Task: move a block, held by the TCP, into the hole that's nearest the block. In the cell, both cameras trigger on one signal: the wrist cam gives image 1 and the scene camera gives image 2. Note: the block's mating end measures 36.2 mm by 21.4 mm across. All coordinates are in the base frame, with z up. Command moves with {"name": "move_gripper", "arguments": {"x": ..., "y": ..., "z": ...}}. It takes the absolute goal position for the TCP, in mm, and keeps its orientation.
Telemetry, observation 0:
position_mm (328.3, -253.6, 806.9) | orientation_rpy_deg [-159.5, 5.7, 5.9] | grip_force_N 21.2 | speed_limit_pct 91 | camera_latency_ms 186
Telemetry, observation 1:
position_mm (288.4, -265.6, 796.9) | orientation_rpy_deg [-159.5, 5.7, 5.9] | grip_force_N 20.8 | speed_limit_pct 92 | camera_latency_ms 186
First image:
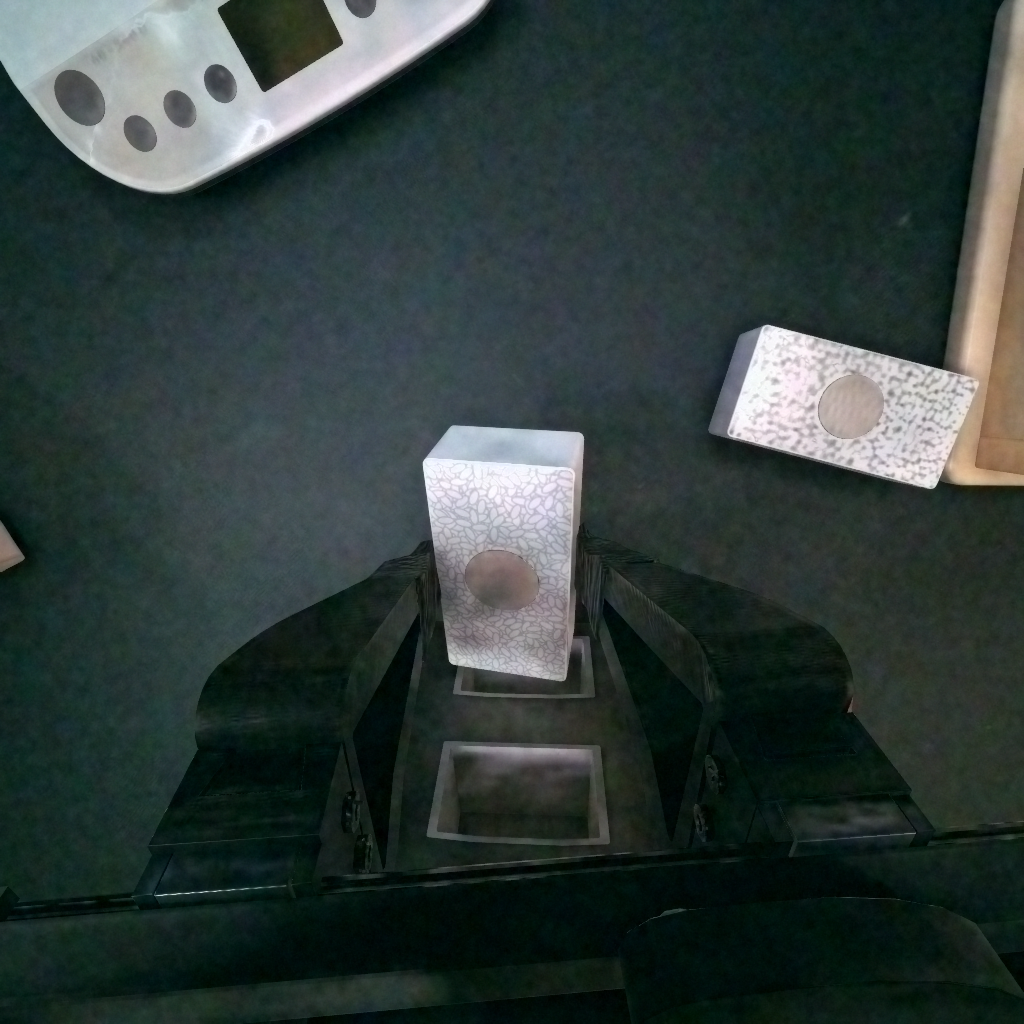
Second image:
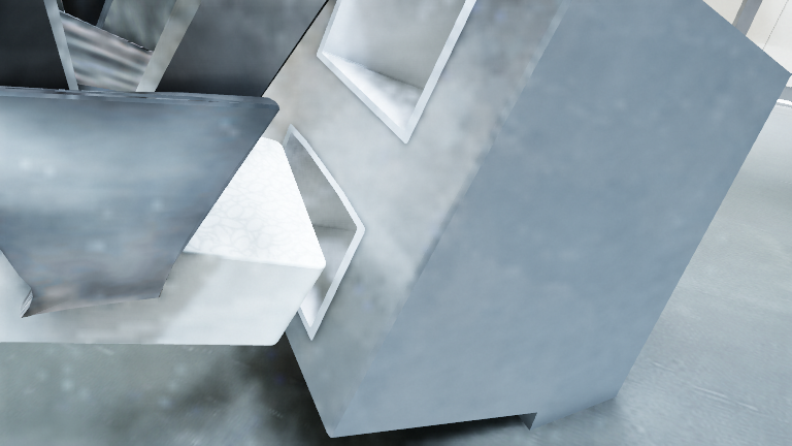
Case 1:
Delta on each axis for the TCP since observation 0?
(-39.9, -12.0, -10.0)
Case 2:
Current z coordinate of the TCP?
796.9 mm
